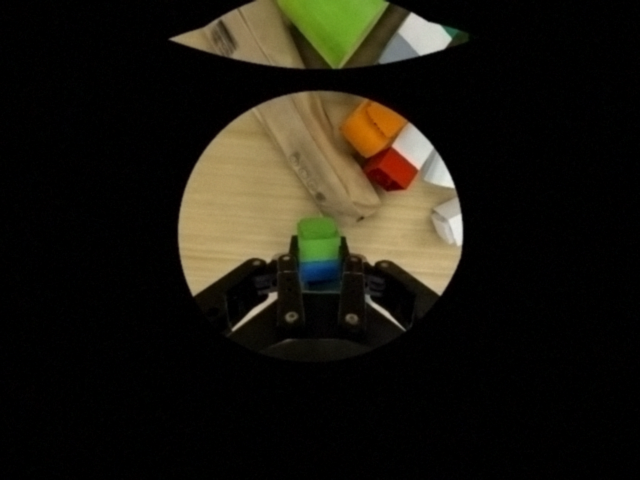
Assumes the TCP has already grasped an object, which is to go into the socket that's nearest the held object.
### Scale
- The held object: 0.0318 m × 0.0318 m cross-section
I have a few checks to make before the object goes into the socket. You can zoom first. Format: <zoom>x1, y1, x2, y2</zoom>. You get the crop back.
<zoom>280, 200, 400, 320</zoom>
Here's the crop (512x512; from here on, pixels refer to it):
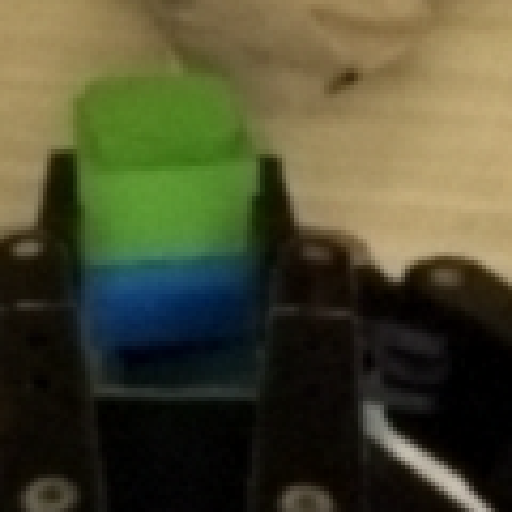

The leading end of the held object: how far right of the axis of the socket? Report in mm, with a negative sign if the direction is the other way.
-0.5

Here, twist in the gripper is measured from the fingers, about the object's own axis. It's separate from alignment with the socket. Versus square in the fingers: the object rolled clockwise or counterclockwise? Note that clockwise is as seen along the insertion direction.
counterclockwise

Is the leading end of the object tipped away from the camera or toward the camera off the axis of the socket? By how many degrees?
away, 5°

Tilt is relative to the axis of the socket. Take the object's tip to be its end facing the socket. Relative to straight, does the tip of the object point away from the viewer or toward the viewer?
away

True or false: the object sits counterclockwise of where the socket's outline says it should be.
True.

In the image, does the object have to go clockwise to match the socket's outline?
Yes.

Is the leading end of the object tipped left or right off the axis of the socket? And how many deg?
left, 11°

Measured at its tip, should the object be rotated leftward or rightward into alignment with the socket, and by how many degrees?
Rightward, 11°

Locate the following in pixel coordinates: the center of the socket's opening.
[176, 336]

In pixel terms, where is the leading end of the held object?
[162, 293]

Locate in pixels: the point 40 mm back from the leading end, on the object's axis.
[159, 119]

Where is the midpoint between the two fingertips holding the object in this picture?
[168, 196]

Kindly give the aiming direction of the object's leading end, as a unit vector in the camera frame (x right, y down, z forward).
[0.01, 0.87, 0.49]

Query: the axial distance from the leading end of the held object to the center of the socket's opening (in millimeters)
11.6 mm

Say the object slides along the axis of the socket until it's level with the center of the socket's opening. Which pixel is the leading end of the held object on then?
[174, 338]

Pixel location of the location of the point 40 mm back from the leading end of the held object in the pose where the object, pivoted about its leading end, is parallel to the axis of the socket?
[114, 118]

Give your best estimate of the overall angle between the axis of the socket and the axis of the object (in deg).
13°
